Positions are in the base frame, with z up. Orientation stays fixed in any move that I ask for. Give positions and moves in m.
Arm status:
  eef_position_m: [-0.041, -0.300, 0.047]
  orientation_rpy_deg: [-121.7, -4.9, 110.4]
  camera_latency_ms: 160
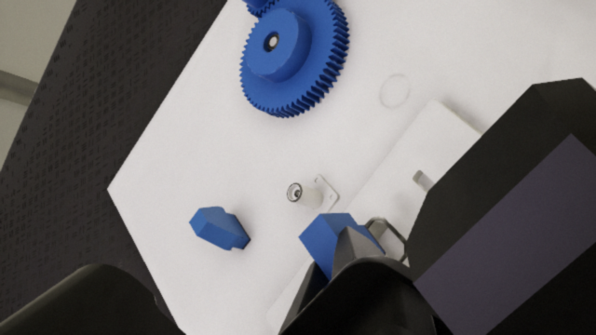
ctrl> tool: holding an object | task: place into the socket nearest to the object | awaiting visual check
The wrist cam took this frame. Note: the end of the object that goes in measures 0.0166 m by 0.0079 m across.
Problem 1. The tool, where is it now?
[-0.041, -0.300, 0.047]
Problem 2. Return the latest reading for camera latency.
160 ms
